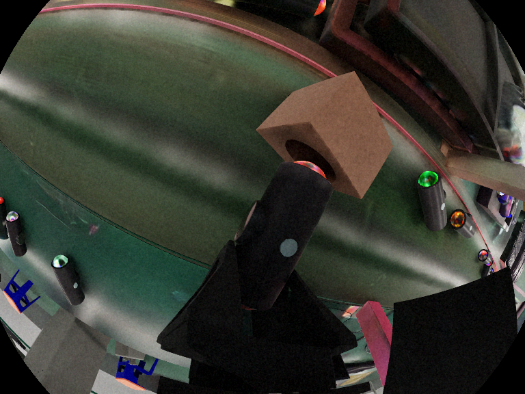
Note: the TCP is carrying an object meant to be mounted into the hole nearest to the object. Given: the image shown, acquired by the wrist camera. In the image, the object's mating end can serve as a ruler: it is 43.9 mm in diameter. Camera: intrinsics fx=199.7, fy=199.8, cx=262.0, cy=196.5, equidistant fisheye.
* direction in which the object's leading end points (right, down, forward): [0.47, -0.88, 0.10]
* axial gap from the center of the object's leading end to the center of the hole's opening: 2.2 mm
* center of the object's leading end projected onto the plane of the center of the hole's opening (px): (314,163)
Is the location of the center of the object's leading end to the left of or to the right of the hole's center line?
right
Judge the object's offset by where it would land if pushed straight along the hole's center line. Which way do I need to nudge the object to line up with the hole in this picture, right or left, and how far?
Left, 3.1 mm
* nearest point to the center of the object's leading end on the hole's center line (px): (308,164)
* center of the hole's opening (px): (309,162)
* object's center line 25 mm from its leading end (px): (297,194)
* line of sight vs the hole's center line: 69 degrees
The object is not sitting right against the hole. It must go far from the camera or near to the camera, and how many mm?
Far from the camera, by 3.8 mm.
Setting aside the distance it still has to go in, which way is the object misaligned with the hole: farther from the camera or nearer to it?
Nearer
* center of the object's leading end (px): (312,165)
